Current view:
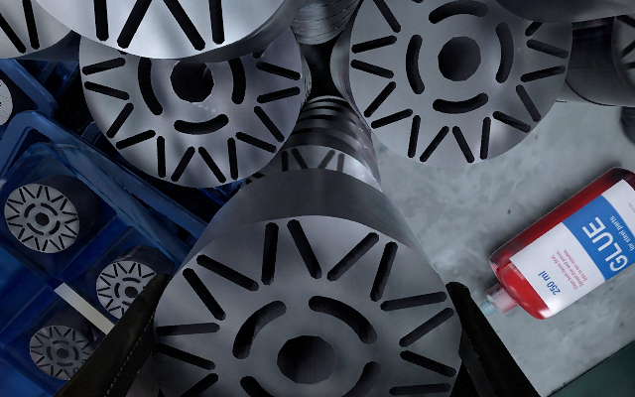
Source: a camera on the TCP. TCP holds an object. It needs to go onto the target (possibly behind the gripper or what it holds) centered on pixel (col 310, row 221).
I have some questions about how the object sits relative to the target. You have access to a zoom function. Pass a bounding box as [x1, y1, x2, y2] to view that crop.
[130, 27, 500, 397]
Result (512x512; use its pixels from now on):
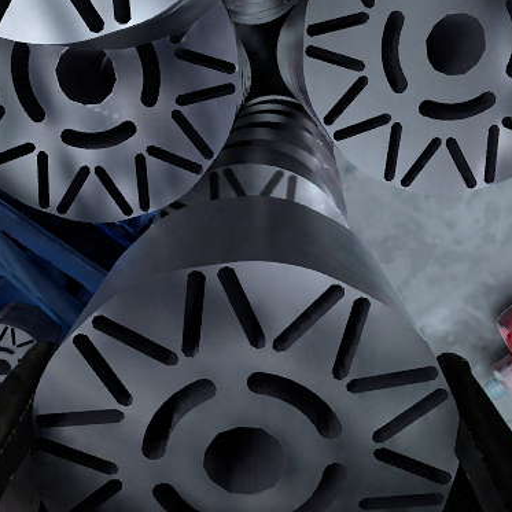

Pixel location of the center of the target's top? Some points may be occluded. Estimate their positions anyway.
[249, 269]

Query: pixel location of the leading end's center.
[248, 344]

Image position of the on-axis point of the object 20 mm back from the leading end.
[247, 392]

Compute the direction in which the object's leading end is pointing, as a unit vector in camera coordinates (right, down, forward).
[0.00, -0.32, 0.95]

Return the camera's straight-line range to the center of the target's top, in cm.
19.3 cm

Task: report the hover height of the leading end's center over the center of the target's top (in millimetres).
60.3

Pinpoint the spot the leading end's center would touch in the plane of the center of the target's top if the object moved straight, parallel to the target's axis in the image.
[251, 260]

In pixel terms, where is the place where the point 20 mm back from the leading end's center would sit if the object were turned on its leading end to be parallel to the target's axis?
[247, 390]

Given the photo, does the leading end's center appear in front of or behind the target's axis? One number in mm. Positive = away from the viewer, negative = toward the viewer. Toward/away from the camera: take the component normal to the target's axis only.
-3.4

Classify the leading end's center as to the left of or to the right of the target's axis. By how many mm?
0.5 mm right
